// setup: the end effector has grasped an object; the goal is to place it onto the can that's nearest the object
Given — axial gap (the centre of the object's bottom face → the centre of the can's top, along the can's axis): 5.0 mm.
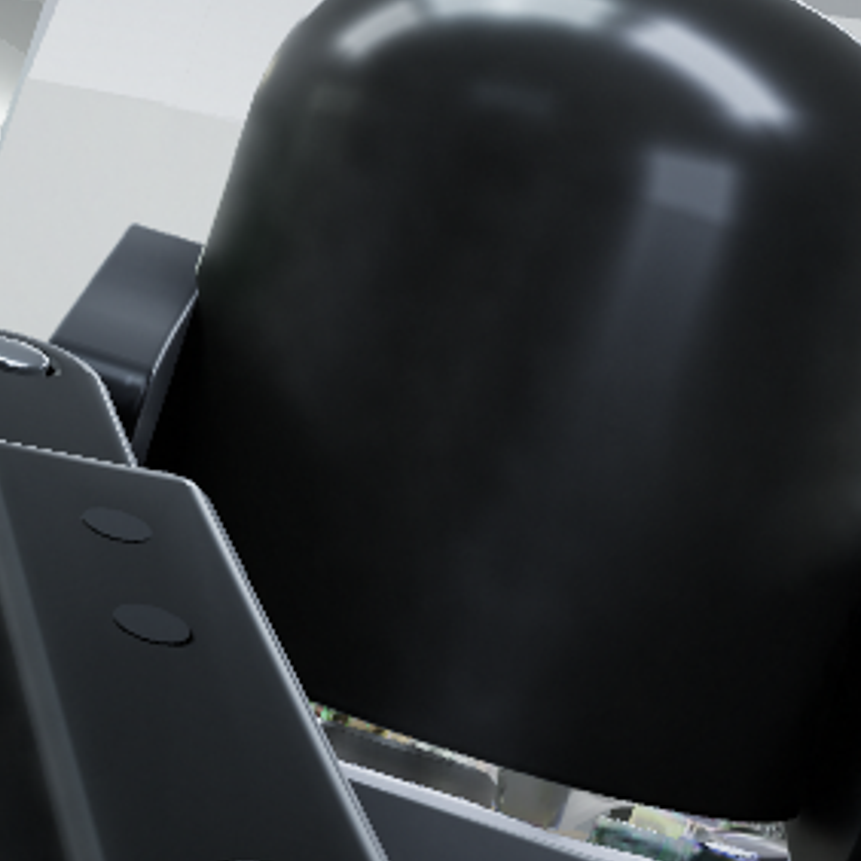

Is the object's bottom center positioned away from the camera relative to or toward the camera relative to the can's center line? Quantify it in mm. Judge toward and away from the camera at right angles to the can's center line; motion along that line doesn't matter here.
Unclear from this view: somewhere between 22 mm toward and 4 mm away. A closer look or another angle would help.
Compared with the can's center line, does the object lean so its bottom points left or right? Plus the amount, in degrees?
left, 1 degree
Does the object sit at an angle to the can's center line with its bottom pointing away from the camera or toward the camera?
away
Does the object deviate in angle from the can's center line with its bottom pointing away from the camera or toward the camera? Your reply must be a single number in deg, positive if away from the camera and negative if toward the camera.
+8
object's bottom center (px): (444, 686)
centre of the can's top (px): (389, 742)
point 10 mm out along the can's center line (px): (429, 610)
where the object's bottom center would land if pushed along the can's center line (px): (423, 754)
